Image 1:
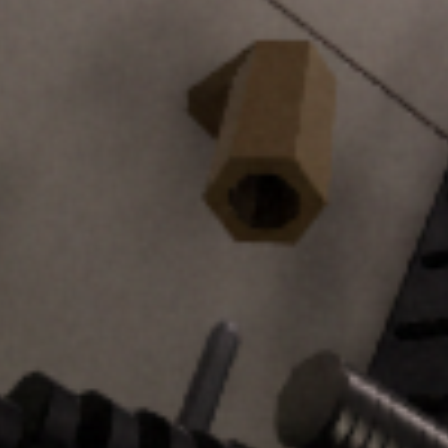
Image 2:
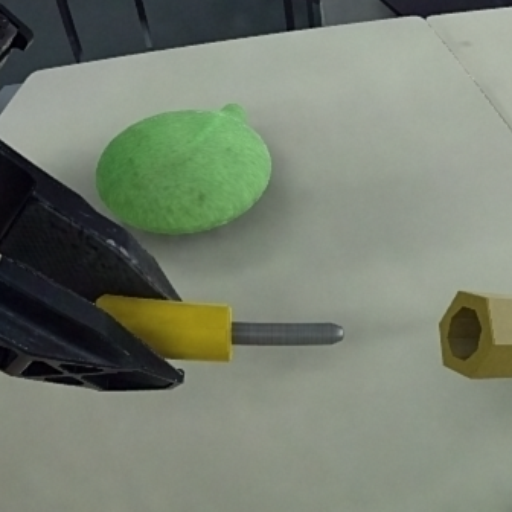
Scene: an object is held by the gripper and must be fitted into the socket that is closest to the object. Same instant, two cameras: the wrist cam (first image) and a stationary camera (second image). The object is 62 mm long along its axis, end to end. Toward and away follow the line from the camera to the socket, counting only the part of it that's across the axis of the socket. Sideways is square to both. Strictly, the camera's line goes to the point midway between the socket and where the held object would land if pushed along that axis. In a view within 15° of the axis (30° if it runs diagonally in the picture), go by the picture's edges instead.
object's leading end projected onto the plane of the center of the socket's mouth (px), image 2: (455, 342)
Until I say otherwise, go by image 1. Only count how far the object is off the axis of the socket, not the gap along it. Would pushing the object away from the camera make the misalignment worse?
Yes
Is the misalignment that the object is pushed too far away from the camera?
Yes
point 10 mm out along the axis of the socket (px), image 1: (258, 230)
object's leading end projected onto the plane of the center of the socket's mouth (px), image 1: (250, 213)
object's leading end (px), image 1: (229, 325)
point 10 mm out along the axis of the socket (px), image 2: (434, 331)
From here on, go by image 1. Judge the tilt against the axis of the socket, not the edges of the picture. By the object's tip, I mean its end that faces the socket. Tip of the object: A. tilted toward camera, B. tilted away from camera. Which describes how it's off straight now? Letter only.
A
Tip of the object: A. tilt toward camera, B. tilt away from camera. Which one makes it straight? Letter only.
B
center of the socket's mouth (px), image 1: (263, 202)
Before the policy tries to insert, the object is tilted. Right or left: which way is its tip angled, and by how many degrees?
Right, 8.1 degrees
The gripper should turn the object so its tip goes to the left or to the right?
So the tip goes to the left.
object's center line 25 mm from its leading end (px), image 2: (243, 333)
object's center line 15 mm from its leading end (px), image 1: (204, 393)
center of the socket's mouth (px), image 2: (463, 333)
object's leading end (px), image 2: (342, 333)
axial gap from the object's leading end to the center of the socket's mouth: 34.9 mm
